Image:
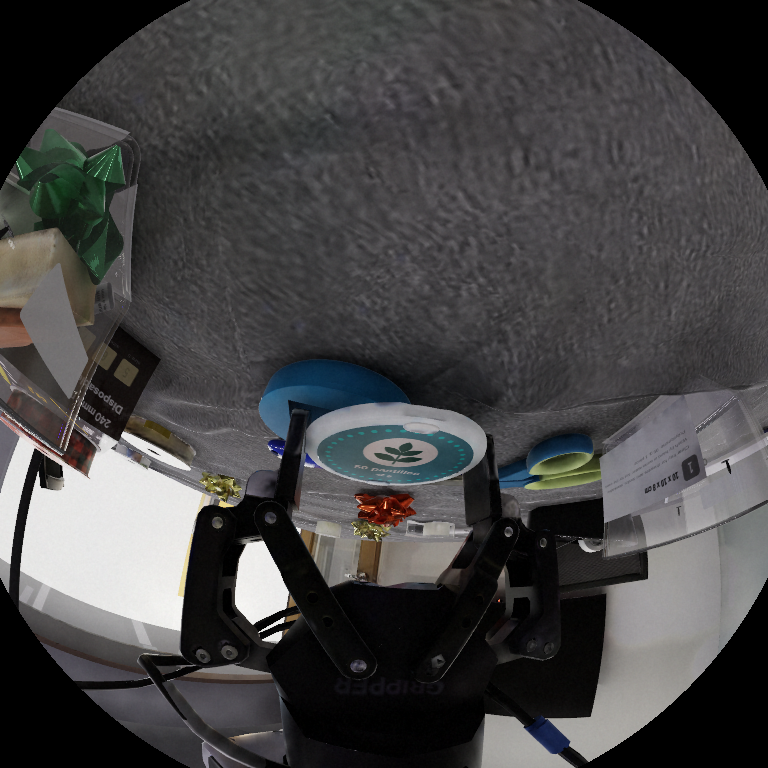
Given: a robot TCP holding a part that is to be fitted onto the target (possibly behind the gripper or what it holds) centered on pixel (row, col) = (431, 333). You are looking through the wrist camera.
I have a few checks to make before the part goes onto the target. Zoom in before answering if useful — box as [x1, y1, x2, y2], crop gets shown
[200, 210, 650, 660]
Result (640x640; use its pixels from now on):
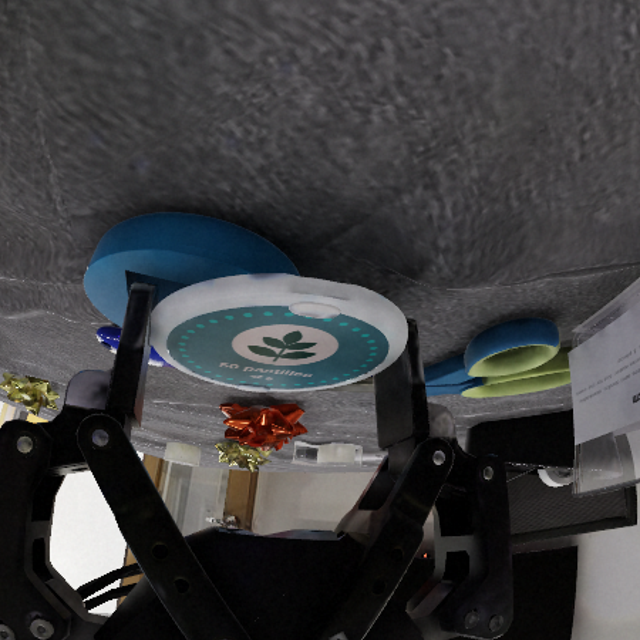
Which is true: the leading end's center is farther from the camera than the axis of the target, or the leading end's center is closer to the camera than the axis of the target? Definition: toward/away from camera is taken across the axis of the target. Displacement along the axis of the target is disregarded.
Closer
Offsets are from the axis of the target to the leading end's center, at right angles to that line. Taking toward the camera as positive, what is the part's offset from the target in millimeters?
16 mm
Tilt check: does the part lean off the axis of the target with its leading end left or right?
Left
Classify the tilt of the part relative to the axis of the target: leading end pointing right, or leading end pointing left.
Left
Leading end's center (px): x=277, y=341
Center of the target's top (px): x=190, y=315
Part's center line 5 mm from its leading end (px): x=277, y=356
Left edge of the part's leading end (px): x=149, y=327
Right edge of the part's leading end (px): x=396, y=348
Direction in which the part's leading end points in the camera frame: [0.04, -0.81, 0.59]
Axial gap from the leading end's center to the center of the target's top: 11 mm
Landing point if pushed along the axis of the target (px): x=281, y=309
